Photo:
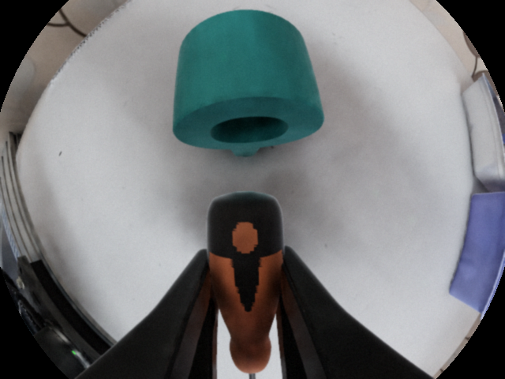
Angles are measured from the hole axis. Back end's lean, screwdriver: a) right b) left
b
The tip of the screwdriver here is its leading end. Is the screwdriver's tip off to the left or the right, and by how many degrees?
The right, 3°
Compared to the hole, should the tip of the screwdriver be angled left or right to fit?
Left.
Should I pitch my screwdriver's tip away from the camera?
Yes.
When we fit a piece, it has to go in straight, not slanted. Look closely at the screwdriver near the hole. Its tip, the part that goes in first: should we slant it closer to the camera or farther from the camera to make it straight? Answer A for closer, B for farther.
B
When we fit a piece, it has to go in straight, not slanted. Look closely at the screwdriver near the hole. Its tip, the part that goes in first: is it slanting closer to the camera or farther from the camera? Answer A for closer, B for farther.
A
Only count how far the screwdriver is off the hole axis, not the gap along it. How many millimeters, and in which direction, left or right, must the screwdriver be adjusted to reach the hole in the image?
3.0 mm, right
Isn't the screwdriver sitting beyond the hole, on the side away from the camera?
No
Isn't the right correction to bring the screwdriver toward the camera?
No
